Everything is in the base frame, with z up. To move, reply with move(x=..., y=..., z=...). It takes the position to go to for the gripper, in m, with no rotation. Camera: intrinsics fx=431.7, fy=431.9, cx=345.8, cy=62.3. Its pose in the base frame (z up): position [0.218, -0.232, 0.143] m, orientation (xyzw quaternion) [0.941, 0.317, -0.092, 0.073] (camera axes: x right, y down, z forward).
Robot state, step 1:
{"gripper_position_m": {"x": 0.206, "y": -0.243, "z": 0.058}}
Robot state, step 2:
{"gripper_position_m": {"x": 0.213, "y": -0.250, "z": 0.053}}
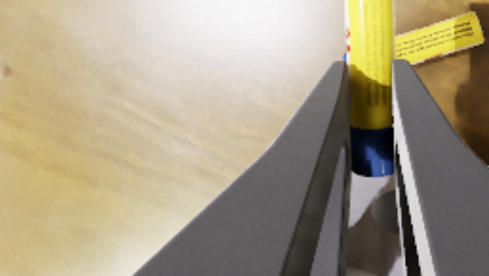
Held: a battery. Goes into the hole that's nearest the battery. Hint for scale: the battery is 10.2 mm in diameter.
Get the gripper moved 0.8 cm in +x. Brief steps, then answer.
Now at {"x": 0.213, "y": -0.250, "z": 0.053}
Move by {"x": 0.008, "y": 0.000, "z": 0.000}
x: 0.213 + 0.008 = 0.221
y: -0.250 + 0.000 = -0.250
z: 0.053 + 0.000 = 0.053
Final answer: move(x=0.221, y=-0.250, z=0.053)
